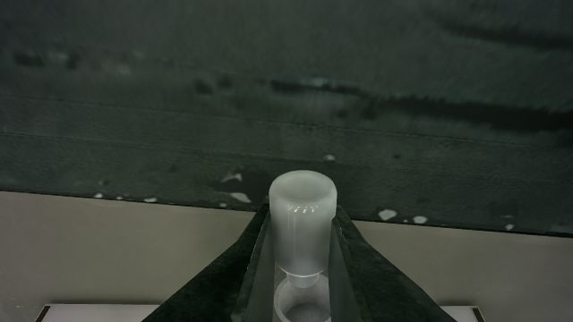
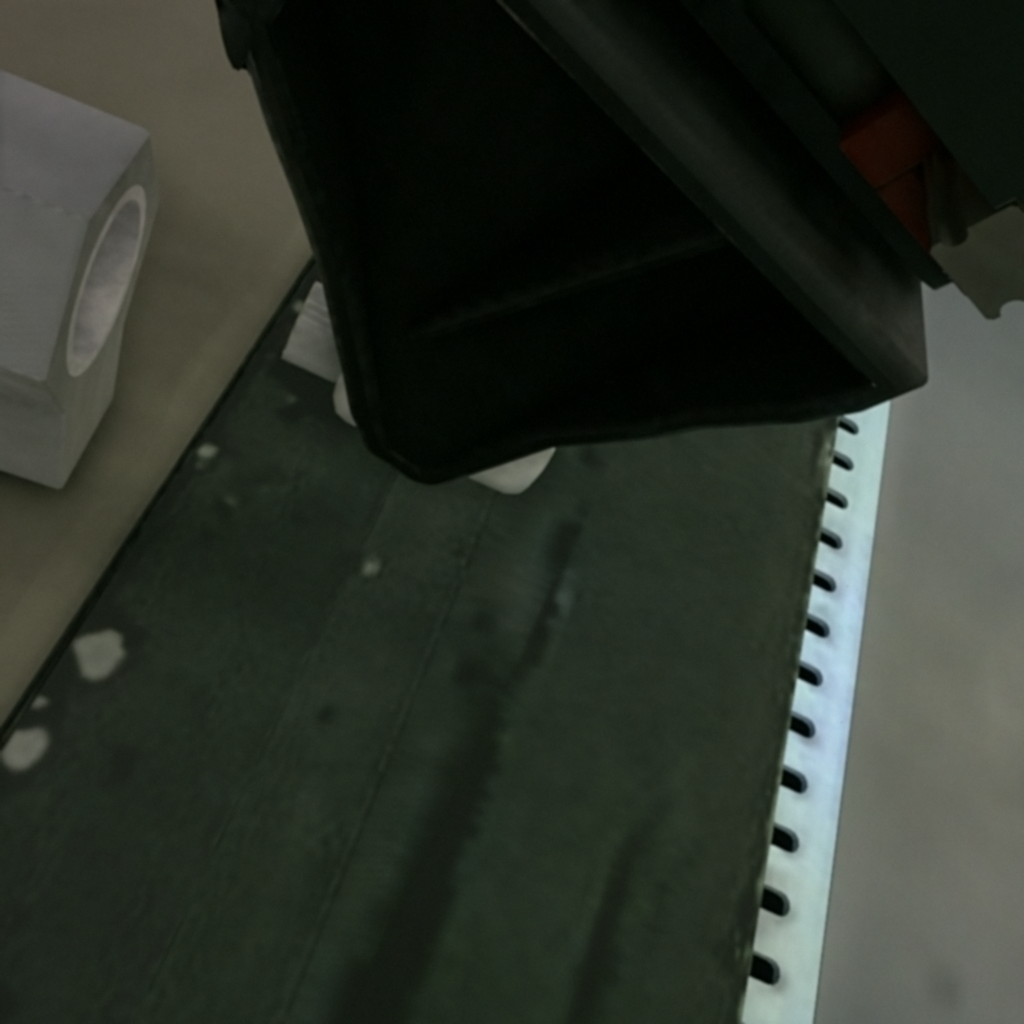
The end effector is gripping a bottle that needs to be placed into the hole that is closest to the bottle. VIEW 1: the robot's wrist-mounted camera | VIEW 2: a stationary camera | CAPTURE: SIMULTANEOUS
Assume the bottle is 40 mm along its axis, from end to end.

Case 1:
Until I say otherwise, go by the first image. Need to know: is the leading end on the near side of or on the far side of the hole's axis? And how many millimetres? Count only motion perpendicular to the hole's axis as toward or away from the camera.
5 mm to the near side
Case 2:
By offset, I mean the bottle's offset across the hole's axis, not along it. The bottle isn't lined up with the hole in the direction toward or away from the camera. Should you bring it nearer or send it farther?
Farther
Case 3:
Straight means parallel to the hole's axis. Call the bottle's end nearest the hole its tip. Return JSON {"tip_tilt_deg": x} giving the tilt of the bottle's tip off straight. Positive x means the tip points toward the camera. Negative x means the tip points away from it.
{"tip_tilt_deg": 6}
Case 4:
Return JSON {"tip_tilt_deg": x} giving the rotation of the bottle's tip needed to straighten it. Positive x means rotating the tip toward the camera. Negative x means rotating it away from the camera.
{"tip_tilt_deg": -6}
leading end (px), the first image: (302, 274)
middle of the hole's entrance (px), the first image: (307, 299)
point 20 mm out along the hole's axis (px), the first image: (307, 272)
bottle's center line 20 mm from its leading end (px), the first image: (303, 234)
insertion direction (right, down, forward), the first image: [0.04, 0.79, 0.62]
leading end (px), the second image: (298, 319)
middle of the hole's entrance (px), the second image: (107, 281)
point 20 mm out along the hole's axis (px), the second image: (247, 334)
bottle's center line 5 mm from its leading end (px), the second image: (331, 335)
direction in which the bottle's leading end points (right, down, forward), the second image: [-0.88, -0.39, -0.28]
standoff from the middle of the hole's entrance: 26 mm
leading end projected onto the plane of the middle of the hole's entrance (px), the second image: (114, 249)
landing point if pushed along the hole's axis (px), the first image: (303, 310)
